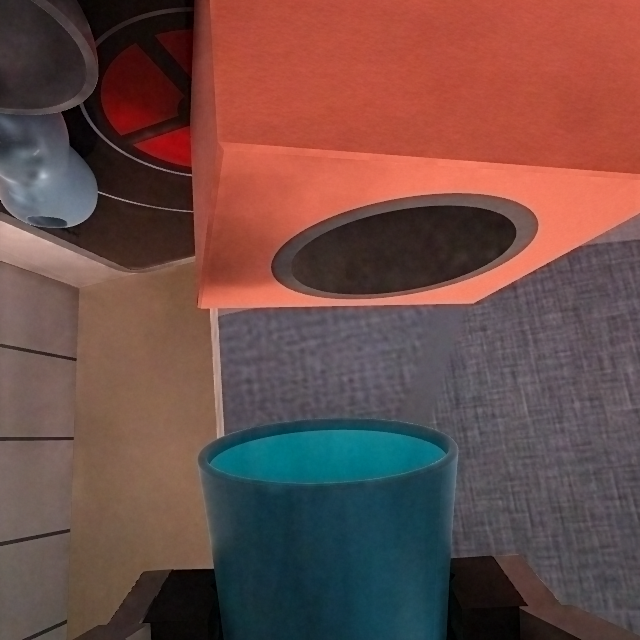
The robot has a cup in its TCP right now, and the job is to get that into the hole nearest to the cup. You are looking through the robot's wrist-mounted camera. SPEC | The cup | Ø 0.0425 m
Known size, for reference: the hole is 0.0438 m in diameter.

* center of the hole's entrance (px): (400, 259)
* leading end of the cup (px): (327, 442)
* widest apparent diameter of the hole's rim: 229 px
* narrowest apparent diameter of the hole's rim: 81 px
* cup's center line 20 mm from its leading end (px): (332, 561)
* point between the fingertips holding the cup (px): (333, 597)
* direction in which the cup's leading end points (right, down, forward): [-0.04, -1.00, 0.00]
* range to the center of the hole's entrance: 9.9 cm
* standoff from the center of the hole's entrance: 33.8 mm
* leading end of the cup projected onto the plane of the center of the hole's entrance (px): (307, 256)

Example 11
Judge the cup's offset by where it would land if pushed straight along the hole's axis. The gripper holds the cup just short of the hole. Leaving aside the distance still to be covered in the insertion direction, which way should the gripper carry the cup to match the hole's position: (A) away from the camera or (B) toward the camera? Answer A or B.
A

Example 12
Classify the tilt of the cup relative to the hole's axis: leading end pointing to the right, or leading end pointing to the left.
right

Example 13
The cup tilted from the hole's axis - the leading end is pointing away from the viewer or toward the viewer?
toward

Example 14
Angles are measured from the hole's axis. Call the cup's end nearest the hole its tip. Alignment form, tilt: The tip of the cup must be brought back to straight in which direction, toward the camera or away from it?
The tip must be brought back 14° away from the camera.
